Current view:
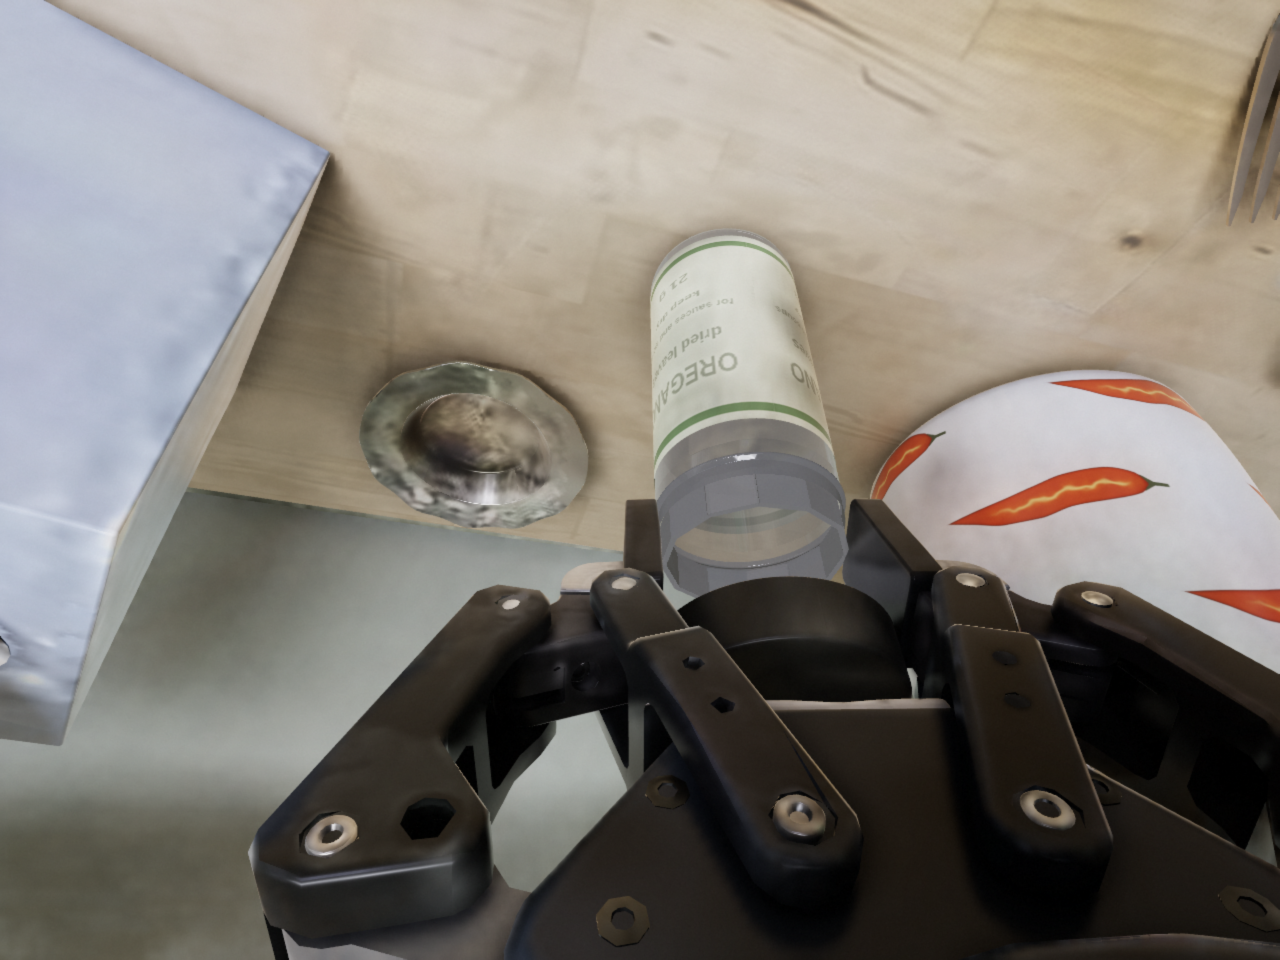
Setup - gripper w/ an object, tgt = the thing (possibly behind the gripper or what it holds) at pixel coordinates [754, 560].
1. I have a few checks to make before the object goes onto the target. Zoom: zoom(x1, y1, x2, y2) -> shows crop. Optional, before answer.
zoom(530, 400, 900, 770)
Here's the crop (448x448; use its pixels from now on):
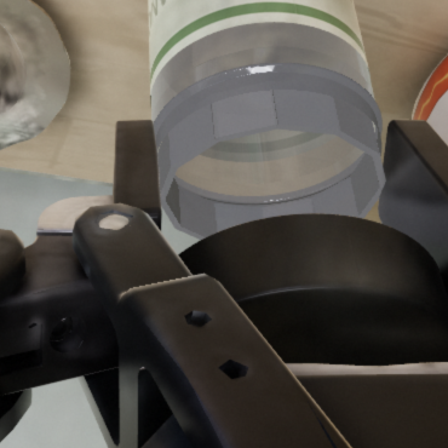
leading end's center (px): (291, 306)
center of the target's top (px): (271, 194)
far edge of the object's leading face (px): (302, 379)
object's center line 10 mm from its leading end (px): (301, 358)
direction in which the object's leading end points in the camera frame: [-0.02, -0.68, 0.73]
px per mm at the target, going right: 5.2
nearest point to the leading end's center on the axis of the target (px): (289, 321)
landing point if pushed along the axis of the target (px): (272, 177)
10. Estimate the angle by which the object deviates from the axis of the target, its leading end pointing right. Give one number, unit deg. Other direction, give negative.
-2
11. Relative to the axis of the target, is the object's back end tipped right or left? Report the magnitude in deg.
right, 2°
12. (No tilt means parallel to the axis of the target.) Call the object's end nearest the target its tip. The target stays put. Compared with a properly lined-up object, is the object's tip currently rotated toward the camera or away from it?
The tip is rotated 7° away from the camera.
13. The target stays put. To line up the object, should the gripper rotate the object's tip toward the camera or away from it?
Rotate the tip 7° toward the camera.
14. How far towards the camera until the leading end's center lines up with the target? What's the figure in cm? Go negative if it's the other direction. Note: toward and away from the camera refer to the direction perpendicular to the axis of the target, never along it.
-0.59
